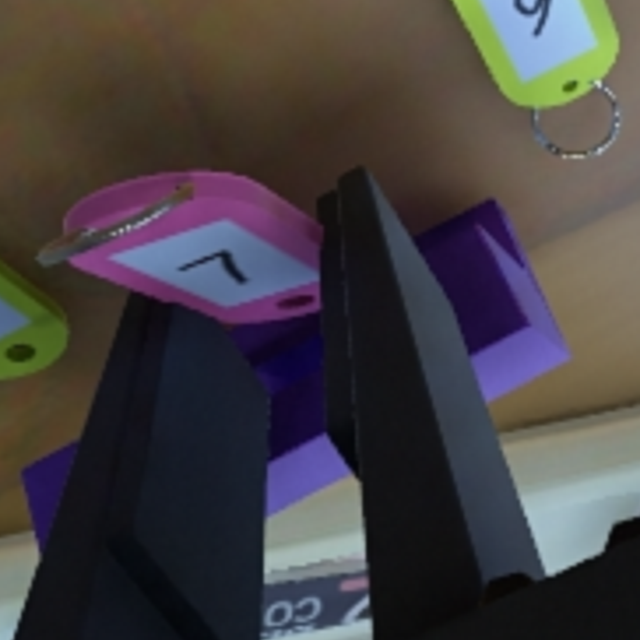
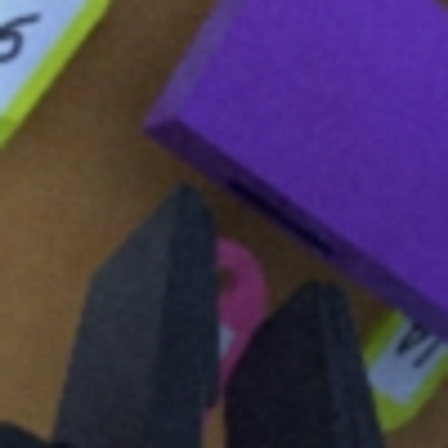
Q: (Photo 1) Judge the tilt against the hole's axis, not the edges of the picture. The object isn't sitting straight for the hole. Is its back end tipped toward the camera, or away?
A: Away

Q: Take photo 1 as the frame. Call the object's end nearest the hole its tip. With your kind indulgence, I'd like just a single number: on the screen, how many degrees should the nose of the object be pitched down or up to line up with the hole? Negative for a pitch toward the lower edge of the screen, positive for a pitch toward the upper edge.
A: +1.9°

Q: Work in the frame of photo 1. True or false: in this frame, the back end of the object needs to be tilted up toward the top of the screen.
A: False

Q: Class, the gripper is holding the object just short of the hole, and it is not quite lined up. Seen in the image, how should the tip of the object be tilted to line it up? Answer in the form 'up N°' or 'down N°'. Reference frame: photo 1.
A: up 1.9°

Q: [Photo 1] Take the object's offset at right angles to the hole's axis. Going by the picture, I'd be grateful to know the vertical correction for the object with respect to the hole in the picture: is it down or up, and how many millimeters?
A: Down, 5.1 mm

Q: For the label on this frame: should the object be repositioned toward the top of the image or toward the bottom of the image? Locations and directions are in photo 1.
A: Bottom

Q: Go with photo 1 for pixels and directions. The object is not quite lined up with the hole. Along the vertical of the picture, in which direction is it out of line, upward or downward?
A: Upward

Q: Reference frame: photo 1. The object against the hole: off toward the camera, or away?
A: away

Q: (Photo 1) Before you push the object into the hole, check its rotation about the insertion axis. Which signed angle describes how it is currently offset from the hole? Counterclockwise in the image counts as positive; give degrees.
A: -12.1°

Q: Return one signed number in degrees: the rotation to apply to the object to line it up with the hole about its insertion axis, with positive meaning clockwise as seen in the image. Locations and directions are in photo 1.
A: -12.1

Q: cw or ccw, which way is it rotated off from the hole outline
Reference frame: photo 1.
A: cw
